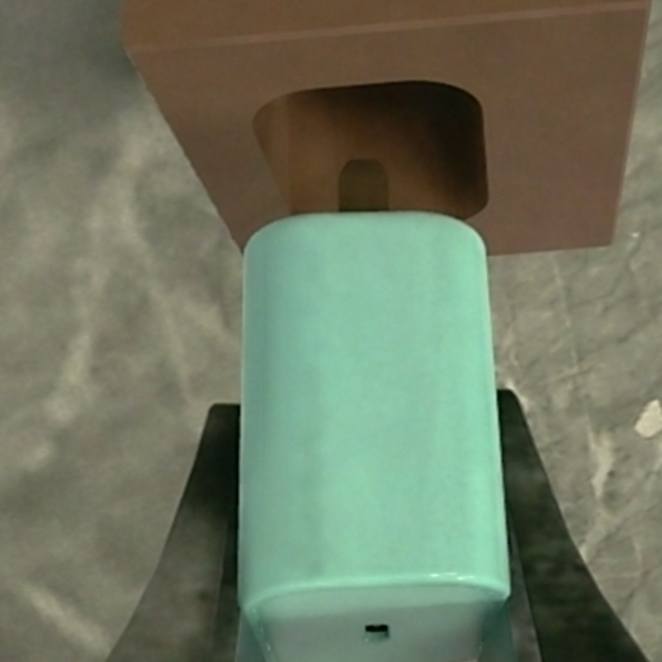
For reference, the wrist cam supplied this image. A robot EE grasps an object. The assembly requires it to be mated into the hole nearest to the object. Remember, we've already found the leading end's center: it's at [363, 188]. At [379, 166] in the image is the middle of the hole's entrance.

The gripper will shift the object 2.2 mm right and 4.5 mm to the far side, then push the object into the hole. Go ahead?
No. Tilt the object's back end 7° to the far side, pivoting on its leading end. Roll it 6° counterclockwise, as seen from its back end. Then make that move, and guide it straight in.

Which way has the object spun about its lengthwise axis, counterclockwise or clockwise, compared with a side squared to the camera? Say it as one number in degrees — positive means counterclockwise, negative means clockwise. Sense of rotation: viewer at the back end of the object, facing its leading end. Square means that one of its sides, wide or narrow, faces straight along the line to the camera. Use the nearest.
0

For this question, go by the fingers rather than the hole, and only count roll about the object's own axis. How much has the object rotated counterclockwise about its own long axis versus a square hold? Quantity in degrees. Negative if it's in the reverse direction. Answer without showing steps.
1

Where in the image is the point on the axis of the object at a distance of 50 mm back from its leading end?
[374, 564]

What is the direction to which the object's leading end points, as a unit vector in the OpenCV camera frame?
[-0.06, -0.91, 0.42]

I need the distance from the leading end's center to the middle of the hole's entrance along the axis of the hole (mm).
5.3 mm

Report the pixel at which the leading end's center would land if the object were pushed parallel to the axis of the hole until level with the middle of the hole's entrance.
[361, 151]
